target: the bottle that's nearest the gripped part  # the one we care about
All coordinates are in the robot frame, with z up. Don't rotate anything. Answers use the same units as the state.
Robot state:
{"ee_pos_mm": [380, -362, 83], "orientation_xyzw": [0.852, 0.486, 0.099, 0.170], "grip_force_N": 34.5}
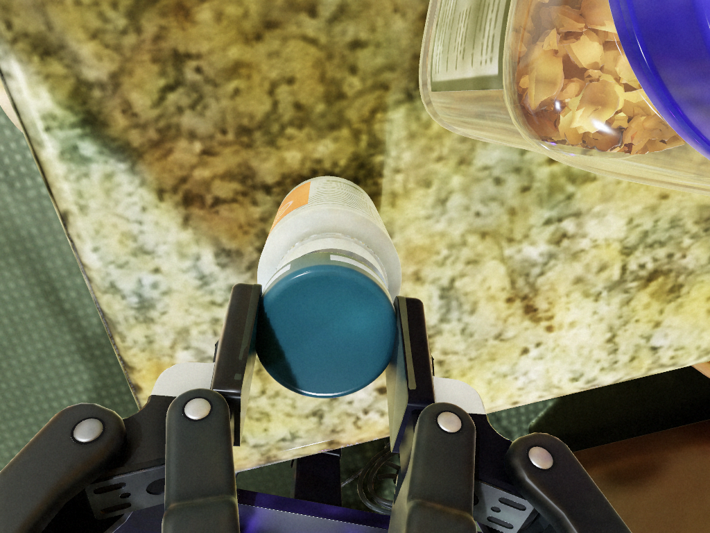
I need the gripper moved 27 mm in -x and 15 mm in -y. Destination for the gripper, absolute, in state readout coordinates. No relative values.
[353, -377, 83]
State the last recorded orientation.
[0.852, 0.486, 0.099, 0.170]
